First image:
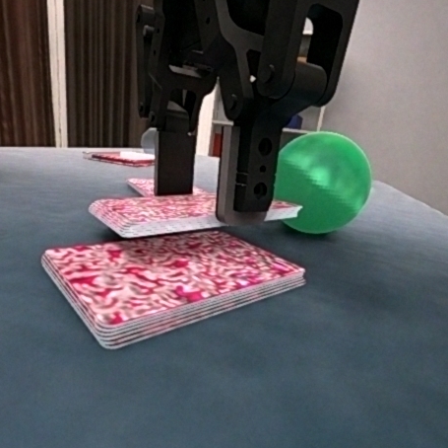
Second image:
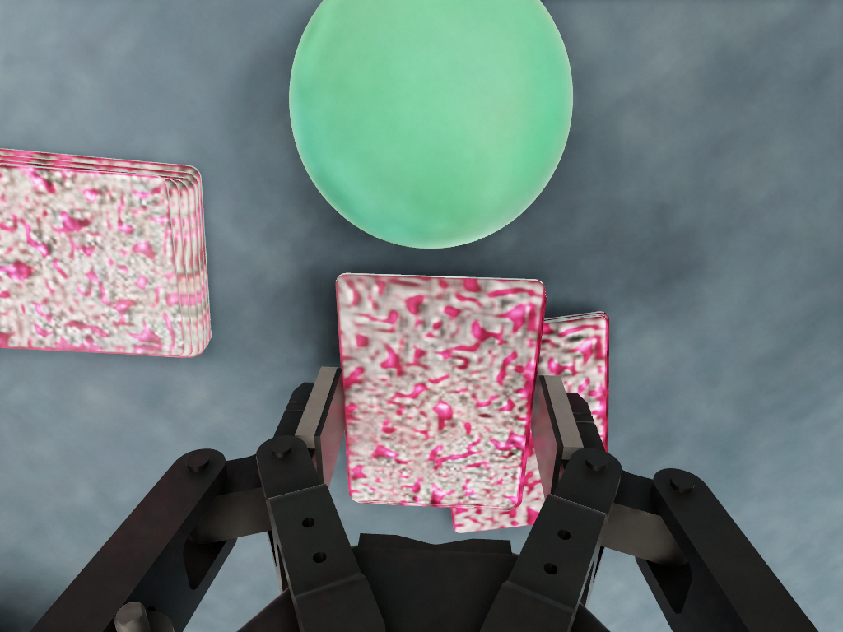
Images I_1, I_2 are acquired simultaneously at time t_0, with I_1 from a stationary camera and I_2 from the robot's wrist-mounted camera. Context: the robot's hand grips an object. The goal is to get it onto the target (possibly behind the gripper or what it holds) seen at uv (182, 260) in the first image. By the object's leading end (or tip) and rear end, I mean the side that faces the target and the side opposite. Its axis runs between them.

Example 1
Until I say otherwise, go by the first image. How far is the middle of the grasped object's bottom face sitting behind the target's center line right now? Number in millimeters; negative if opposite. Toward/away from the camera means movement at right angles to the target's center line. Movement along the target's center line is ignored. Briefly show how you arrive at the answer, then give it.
The first image: leading end at (192, 213), target at (182, 260)
The second image: leading end at (440, 406), target at (524, 435)
Let g be the gap along the axis, d the offset away from the first image's camera, and s the offset to the right in the first image
s ≈ 2.4 mm
In the first image it looks 23.8 mm out along the axis: 0.93 g + 0.37 d = 23.8
In the second image it looks -16.0 mm out along the axis: 0.63 g - 0.58 d - 0.52 s = -16.0
Solving: g = 10.8 mm, d = 37.2 mm
=> 37.2
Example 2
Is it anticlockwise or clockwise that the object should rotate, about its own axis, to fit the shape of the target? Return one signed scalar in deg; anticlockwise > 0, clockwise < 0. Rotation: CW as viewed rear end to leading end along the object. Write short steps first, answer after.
Across its leading end, its midline runs from (102, 221) to (260, 206)
Matched to the target, that would run from (106, 224) to (254, 205)
So it's rolled about 7° clockwise
=> 7
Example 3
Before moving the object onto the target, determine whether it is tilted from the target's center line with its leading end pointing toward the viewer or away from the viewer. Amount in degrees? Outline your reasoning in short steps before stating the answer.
If it were straight, the object would be seen about 77° from end-on
It's seen about 79° from end-on
Its rear end leans 79 - 77 = 2° away from the viewer, so its leading end points toward the viewer
=> 2° toward
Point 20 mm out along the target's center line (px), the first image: (187, 211)
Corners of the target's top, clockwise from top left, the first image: (40, 250), (218, 229), (310, 270), (102, 329)
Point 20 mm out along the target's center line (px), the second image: (536, 473)
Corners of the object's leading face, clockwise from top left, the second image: (341, 281), (547, 286), (520, 506), (356, 500)
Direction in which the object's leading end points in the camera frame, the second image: [0.05, -0.49, 0.87]
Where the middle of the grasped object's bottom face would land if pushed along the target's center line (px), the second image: (438, 388)
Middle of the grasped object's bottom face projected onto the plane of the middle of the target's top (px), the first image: (190, 233)
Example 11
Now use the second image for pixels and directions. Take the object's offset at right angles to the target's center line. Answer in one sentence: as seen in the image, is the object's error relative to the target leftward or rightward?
Its error is leftward.
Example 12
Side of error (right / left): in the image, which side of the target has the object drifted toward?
Left
